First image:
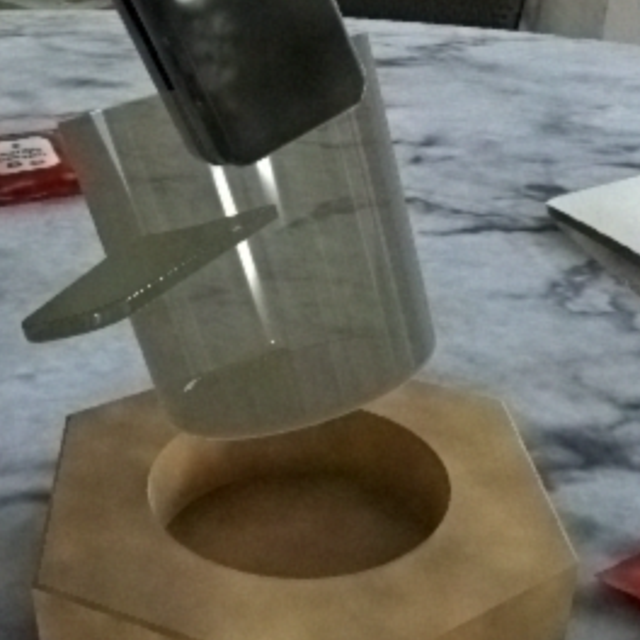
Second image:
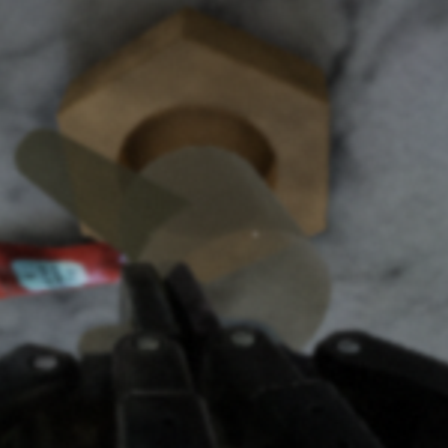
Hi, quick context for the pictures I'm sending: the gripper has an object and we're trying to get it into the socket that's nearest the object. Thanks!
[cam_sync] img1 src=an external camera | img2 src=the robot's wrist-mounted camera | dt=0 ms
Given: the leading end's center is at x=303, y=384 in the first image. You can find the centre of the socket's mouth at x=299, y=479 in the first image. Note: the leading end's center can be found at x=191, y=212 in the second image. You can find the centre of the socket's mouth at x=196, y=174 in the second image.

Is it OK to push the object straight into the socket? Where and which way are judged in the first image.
Not yet. Swing the object's tail end 16.6 degrees to the right and 12.3 degrees nearer to the camera, pivoting on its leading end. Then guide it straight in.
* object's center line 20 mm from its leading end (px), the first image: x=267, y=262
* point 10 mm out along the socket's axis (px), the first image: x=300, y=428
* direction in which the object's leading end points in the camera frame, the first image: [0.27, 0.91, 0.32]
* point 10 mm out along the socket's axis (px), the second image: x=194, y=194
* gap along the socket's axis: 18 mm
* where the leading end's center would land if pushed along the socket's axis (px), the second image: x=195, y=175
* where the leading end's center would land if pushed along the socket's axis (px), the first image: x=301, y=480
